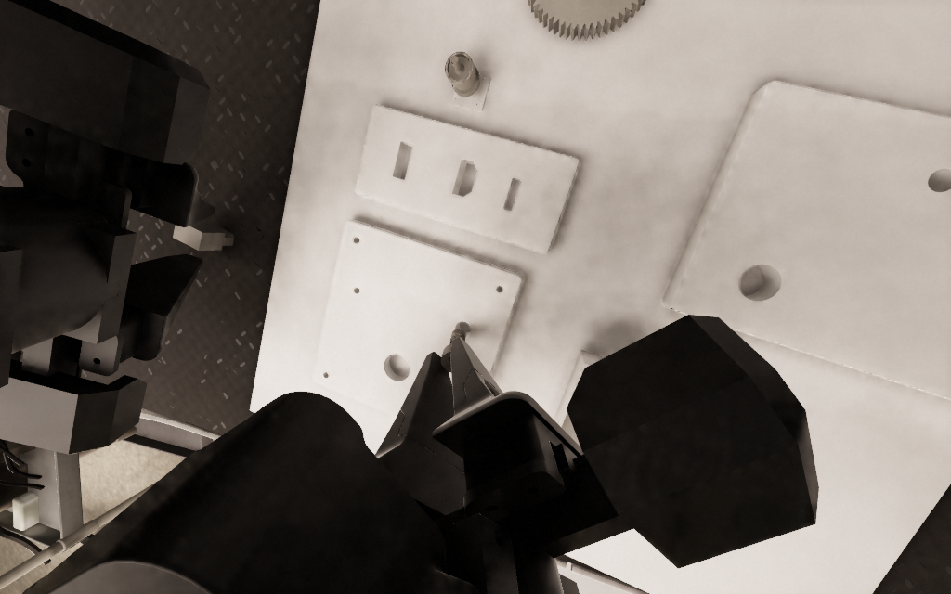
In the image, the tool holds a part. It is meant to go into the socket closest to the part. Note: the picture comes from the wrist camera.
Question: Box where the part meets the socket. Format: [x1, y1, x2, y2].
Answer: [390, 300, 490, 400]
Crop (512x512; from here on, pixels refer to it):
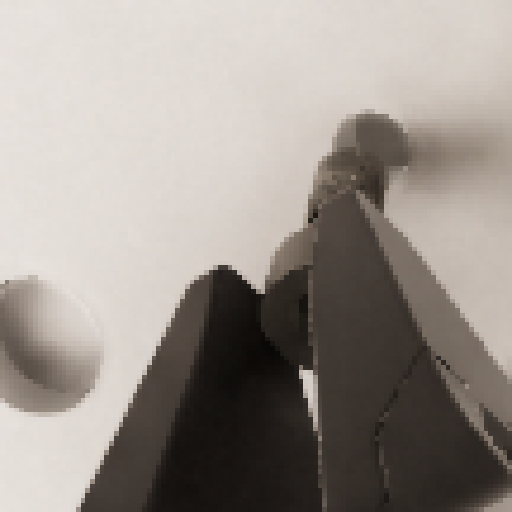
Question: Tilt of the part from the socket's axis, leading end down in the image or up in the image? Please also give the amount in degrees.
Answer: Can't tell exactly from this view: probably between 28 degrees up and 16 degrees down. A closer look or another angle would help.
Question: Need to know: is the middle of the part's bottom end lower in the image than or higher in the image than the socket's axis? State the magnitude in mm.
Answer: lower, 2.3 mm
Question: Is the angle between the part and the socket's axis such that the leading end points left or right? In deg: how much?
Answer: Unclear from this view: somewhere between 45 degrees left and 1 degree left. A closer look or another angle would help.
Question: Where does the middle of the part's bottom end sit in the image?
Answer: (351, 178)
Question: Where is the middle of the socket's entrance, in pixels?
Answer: (371, 150)
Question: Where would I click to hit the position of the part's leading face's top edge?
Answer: (350, 145)
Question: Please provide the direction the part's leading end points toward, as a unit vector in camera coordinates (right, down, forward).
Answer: [0.05, -0.39, 0.92]
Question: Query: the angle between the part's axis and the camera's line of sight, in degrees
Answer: 29 degrees
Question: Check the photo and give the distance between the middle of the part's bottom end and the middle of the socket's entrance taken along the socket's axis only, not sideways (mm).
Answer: 3.9 mm
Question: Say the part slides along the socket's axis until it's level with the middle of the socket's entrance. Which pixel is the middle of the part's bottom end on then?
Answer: (360, 169)
